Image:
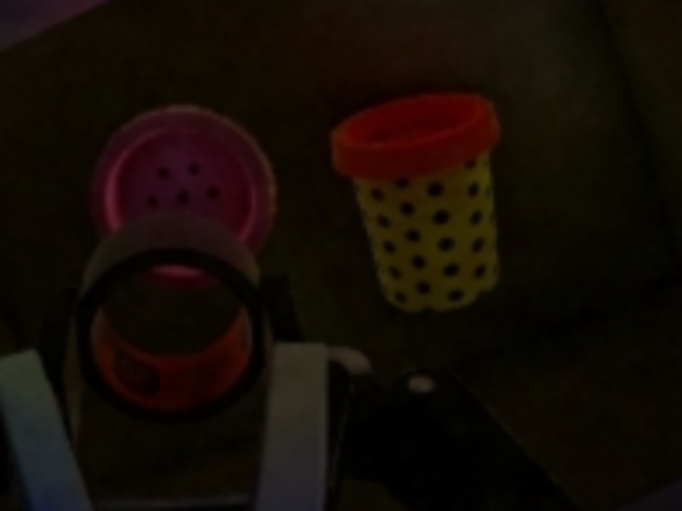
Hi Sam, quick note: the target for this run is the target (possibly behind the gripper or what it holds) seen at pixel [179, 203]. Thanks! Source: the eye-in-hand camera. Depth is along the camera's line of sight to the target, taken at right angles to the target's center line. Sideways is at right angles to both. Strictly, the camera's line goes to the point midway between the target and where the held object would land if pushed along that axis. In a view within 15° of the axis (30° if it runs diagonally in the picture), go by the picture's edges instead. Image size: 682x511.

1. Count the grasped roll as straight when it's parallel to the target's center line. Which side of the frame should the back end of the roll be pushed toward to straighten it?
Left
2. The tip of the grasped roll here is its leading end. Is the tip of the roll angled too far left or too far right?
Too far left
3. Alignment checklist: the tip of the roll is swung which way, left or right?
left
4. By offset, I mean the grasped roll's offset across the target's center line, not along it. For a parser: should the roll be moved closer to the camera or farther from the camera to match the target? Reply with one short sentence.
It should be moved closer to the camera.
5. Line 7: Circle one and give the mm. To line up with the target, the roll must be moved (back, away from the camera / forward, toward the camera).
Forward, toward the camera, 19.0 mm
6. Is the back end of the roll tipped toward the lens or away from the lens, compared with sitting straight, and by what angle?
Away from the lens, 3.4°
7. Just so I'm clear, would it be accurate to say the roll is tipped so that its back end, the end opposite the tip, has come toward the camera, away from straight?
No
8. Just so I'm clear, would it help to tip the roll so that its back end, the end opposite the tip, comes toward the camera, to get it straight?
Yes
